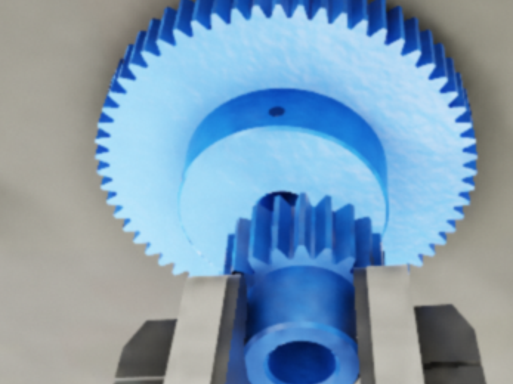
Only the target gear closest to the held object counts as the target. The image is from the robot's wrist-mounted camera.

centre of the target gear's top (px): (282, 214)
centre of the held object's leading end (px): (304, 253)
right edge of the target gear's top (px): (389, 220)
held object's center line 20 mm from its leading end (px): (301, 365)
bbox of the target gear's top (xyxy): [177, 127, 388, 289]
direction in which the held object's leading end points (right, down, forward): [0.01, -0.63, 0.78]
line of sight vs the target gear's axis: 41 degrees
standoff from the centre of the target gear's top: 16.9 mm
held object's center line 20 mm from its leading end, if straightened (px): (299, 364)
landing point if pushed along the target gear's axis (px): (308, 176)
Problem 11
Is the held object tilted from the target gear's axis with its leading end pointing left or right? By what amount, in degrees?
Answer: left, 1 degree
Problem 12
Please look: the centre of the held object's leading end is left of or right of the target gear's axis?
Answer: right
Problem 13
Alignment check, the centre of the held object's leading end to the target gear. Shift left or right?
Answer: left
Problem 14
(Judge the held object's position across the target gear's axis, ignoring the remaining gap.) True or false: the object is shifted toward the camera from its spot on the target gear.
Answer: True
